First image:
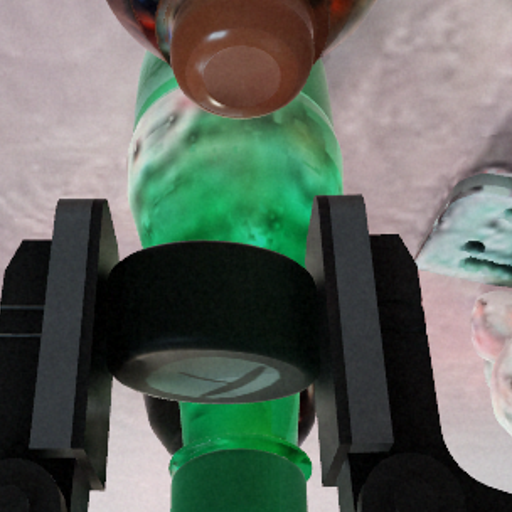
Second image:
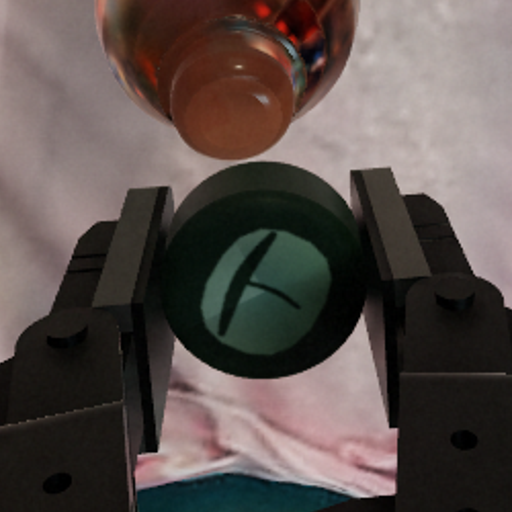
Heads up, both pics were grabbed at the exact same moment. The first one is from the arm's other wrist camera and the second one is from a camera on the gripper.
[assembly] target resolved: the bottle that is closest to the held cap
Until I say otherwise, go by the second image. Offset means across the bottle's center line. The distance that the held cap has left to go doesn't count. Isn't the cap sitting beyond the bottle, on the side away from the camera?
No
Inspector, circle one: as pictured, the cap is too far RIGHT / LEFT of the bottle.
Right
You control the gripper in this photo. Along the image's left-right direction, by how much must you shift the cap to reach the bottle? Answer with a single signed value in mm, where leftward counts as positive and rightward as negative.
+4.7 mm
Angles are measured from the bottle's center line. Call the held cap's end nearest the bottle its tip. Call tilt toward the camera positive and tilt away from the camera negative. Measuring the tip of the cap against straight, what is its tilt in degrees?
-16°
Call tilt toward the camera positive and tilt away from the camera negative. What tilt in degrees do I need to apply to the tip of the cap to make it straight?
+16°
